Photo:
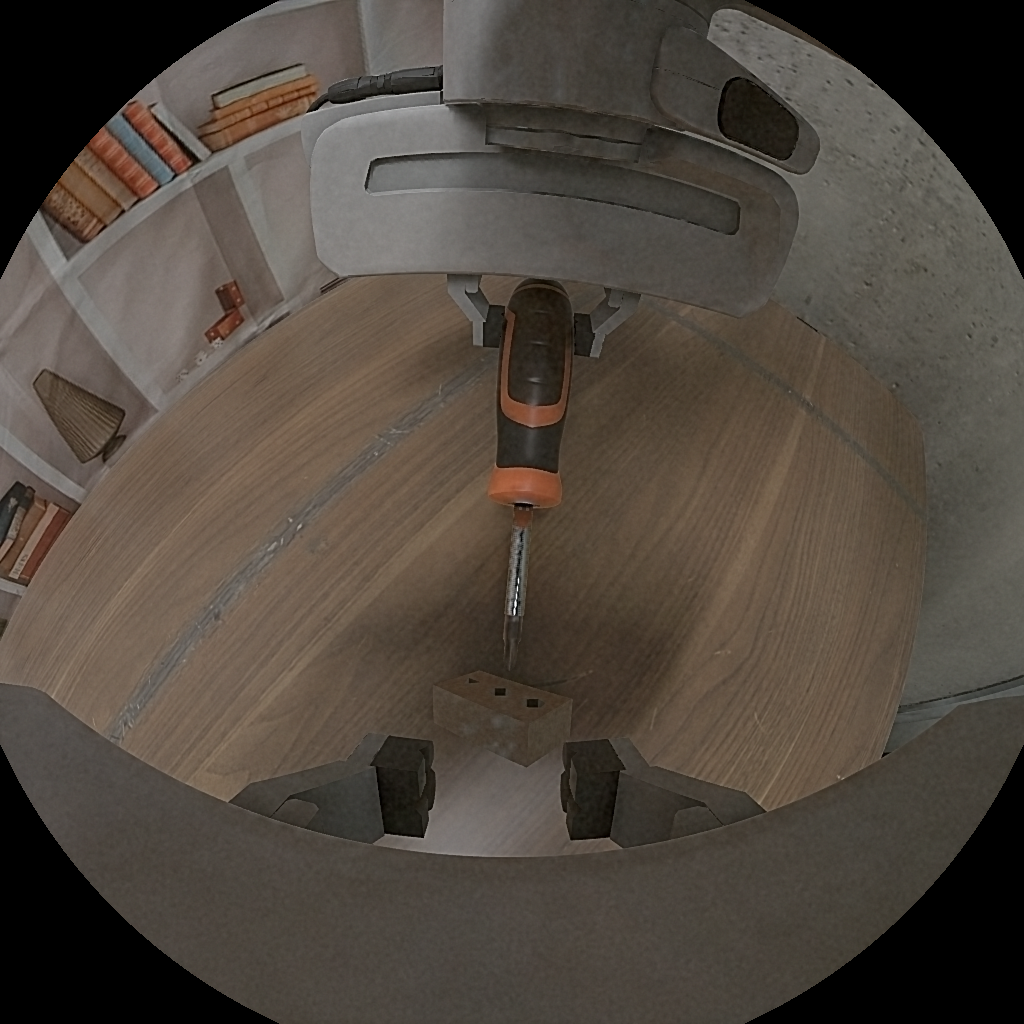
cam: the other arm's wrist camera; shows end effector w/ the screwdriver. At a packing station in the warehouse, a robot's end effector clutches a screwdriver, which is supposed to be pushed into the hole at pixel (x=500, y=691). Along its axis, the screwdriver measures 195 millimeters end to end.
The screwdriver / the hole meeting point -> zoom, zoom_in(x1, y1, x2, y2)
zoom_in(440, 590, 550, 700)
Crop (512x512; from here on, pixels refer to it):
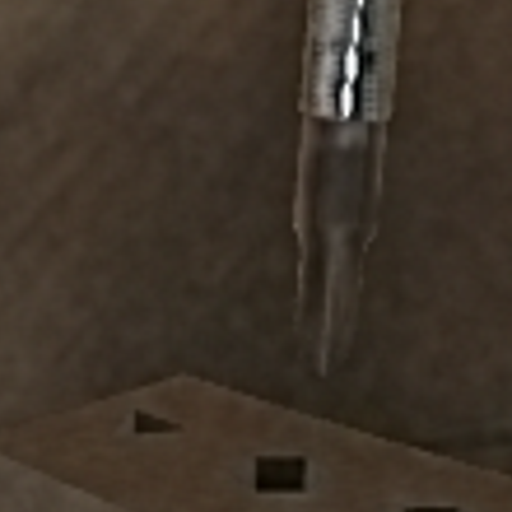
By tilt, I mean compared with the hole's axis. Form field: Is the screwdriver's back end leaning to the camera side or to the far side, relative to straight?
The back end leans 5.5° to the far side.
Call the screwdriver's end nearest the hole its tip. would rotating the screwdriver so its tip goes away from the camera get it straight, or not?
yes
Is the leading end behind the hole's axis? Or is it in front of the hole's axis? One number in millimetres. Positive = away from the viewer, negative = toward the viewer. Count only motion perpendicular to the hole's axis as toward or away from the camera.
5.7
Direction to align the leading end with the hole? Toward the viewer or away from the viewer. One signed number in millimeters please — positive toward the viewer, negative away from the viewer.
5.7
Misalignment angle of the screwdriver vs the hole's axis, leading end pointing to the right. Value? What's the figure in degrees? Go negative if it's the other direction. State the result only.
-3.6
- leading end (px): (321, 372)
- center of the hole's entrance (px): (280, 474)
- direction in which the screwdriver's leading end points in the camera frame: [-0.09, 0.98, -0.16]
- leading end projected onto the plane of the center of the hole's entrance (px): (319, 451)
